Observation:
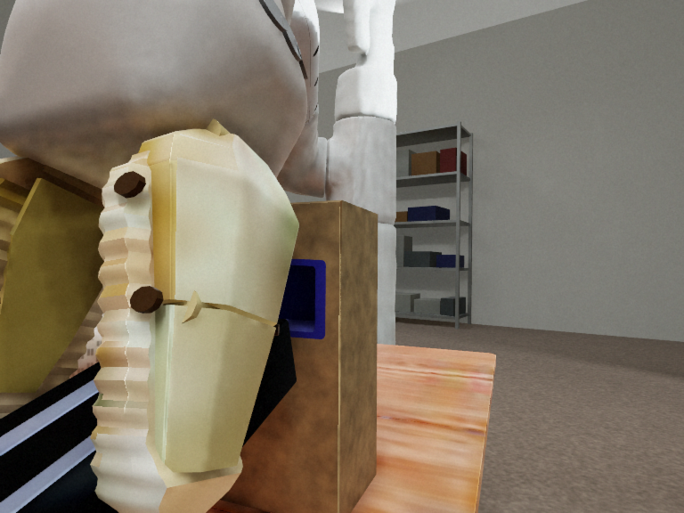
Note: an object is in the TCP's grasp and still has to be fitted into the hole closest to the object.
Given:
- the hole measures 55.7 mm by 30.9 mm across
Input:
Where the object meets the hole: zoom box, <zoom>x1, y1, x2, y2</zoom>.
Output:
<zoom>0, 93, 420, 513</zoom>
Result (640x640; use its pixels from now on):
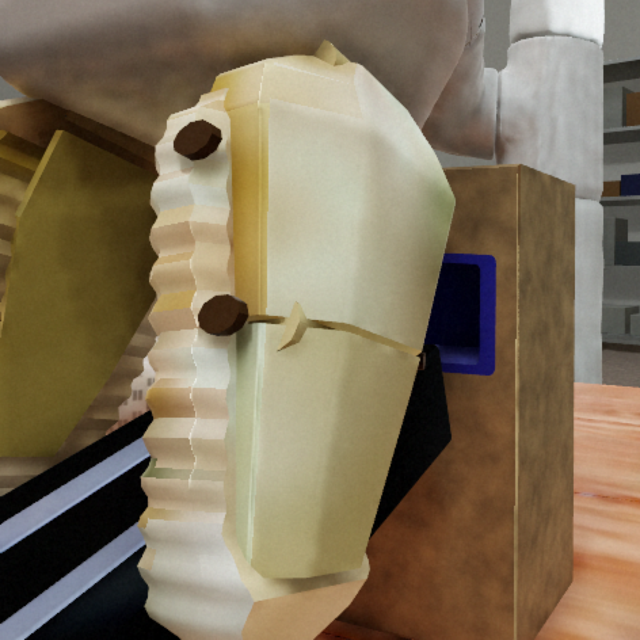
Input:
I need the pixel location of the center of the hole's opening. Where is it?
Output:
[400, 310]
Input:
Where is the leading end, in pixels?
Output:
[363, 384]
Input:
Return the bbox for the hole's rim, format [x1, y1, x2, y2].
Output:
[327, 261, 480, 365]
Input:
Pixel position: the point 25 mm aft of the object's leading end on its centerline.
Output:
[308, 429]
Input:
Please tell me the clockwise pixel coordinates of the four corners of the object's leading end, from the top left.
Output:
[278, 332], [440, 342], [454, 440], [296, 421]
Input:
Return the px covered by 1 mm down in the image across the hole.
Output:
3.1
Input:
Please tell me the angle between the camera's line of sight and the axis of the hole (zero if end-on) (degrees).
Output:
32°
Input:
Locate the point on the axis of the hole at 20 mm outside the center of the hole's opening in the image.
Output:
[363, 315]
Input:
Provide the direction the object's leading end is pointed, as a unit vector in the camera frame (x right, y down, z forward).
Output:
[0.35, -0.28, 0.89]
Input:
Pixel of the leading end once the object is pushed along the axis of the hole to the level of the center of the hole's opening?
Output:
[399, 374]
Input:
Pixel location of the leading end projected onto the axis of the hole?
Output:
[365, 315]
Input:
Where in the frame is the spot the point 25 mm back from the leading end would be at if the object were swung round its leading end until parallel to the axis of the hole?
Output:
[305, 401]
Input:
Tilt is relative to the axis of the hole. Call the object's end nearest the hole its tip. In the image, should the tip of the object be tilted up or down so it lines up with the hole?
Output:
down
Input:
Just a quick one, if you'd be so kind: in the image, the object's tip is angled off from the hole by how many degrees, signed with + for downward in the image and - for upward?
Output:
-17°
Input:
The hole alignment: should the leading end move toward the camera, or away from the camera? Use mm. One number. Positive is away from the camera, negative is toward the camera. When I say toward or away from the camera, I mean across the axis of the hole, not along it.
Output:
-4.6
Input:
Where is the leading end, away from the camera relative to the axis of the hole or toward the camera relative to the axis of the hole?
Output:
Away
